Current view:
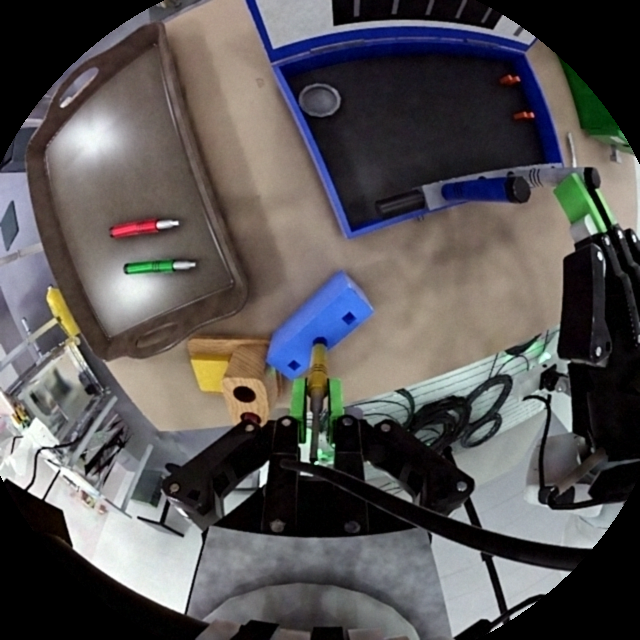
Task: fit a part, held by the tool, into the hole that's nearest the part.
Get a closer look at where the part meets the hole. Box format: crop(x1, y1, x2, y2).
crop(270, 300, 370, 400)
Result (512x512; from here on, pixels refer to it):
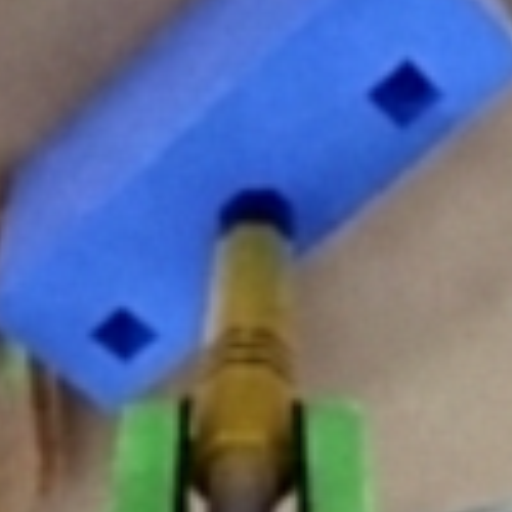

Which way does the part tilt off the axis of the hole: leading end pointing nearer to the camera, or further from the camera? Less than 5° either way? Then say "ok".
further

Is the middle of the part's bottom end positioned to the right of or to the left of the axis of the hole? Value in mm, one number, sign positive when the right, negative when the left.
0

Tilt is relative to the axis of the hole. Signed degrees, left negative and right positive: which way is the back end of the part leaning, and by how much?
-2.7°

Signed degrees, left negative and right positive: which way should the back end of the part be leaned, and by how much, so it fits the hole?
+2.7°
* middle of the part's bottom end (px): [256, 239]
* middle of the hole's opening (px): [257, 222]
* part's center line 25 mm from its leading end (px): [252, 301]
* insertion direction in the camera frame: [-0.03, -0.45, 0.89]
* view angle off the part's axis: 23.3°
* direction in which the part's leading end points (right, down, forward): [0.02, -0.29, 0.96]
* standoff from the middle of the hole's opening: 6 mm
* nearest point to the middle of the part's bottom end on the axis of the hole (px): [258, 239]
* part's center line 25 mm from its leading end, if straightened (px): [261, 324]
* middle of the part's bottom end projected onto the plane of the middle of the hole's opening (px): [254, 222]
